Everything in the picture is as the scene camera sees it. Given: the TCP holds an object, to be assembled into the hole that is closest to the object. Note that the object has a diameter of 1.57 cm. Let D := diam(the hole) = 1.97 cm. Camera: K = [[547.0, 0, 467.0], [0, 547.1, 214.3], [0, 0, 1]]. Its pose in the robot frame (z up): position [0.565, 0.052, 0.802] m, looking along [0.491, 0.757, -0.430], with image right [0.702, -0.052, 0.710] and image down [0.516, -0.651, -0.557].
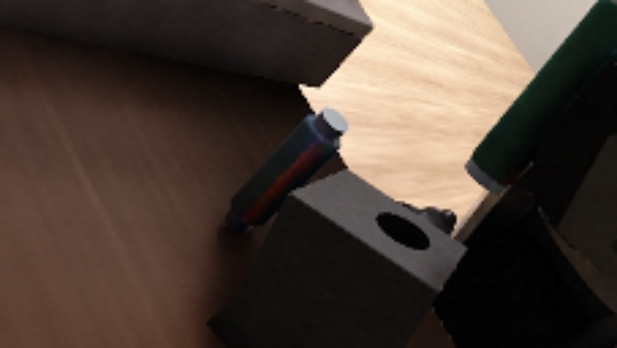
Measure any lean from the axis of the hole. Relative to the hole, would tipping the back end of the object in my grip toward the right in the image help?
No
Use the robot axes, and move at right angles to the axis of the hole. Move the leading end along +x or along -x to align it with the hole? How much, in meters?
0.012 m -x
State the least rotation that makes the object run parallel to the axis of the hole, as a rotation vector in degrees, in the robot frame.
[0, -8, 2]
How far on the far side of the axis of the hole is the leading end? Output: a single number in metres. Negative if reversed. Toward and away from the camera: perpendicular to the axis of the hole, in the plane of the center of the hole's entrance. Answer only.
0.003
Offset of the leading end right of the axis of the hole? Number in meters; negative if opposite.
0.012
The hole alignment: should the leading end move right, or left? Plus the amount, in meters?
0.012 m left
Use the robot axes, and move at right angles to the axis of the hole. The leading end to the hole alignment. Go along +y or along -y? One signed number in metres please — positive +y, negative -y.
0.002
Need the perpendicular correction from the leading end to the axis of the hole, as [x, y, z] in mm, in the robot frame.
[-12.2, 2.0, -3.2]
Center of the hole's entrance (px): (403, 230)
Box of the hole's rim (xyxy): [376, 212, 430, 250]
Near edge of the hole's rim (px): (395, 241)
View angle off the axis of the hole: 66°
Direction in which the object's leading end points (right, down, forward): [-0.63, 0.73, 0.26]
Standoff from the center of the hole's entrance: 0.027 m
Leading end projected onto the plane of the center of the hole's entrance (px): (438, 248)
